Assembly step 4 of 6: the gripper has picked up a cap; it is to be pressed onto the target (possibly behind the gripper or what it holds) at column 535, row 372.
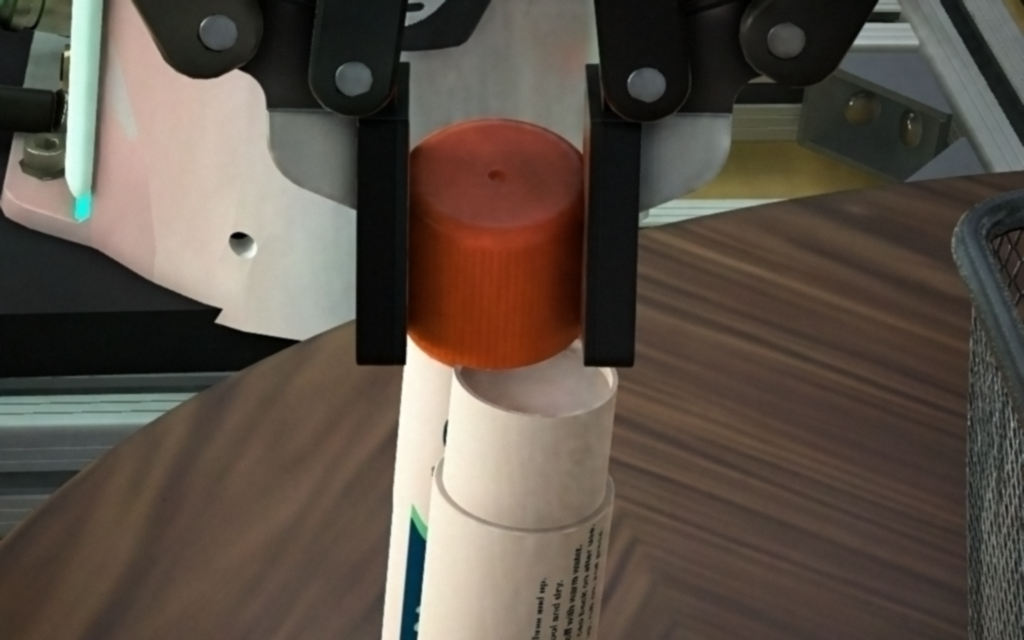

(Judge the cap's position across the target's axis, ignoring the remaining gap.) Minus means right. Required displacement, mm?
-7.2 mm
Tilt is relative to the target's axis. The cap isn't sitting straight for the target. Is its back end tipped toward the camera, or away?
Toward
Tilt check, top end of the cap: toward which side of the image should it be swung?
Right
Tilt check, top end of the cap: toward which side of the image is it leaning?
Left
